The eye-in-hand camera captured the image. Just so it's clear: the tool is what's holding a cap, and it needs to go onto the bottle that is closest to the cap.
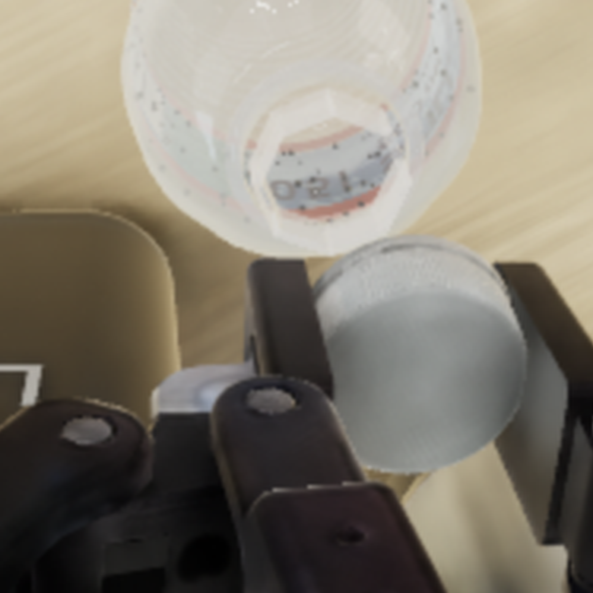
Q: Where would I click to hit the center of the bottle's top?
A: (332, 184)
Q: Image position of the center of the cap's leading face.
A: (404, 334)
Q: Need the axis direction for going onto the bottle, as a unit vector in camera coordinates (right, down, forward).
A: [0.04, -0.42, 0.91]
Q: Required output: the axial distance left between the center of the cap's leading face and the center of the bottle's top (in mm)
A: 28.1 mm
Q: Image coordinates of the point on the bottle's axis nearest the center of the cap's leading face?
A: (357, 274)
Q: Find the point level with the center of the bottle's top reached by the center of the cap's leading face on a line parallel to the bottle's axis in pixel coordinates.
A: (374, 238)
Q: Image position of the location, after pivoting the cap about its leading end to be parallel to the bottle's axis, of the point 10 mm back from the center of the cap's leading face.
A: (417, 376)
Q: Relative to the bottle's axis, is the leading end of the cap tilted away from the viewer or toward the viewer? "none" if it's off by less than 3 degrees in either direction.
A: none
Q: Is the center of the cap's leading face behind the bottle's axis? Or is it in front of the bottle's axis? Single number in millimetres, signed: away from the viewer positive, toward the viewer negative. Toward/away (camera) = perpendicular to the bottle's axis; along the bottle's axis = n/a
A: +10.4
